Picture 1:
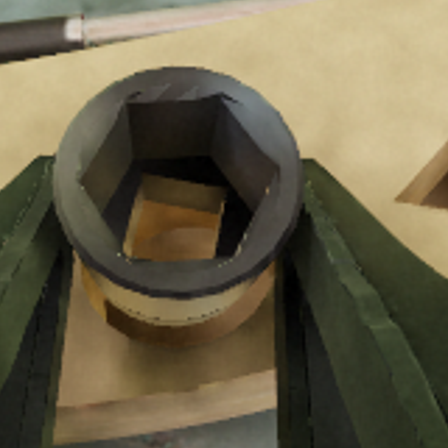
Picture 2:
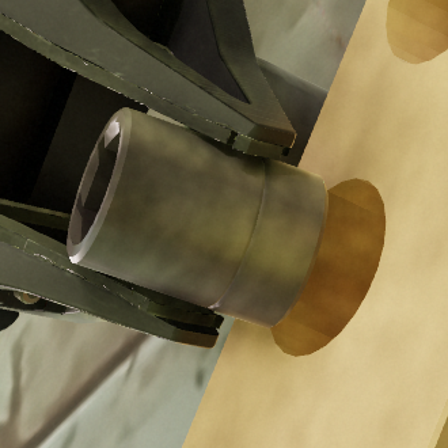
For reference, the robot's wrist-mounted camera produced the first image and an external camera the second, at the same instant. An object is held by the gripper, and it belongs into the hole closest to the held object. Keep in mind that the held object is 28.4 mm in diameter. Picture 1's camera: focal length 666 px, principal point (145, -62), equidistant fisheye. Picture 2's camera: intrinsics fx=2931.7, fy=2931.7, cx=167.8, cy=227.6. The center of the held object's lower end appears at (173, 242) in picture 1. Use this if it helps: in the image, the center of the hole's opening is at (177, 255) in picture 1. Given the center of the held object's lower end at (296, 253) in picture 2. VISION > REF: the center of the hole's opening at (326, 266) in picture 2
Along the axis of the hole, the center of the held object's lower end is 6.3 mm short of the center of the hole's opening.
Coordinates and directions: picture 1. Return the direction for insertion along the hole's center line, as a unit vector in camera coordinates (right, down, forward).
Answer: [0.13, 0.77, 0.62]

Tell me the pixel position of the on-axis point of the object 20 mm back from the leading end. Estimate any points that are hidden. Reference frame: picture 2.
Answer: (192, 217)

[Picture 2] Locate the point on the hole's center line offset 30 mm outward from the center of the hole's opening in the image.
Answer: (187, 203)

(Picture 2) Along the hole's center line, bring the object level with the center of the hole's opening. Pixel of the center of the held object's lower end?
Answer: (325, 266)

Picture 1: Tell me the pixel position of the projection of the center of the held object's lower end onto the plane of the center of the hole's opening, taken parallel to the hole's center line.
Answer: (177, 257)

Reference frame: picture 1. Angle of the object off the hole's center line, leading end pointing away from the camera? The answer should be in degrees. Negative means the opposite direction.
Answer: 14.1

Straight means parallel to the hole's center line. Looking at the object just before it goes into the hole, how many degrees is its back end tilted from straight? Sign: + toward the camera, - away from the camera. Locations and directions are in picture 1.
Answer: +14.1°
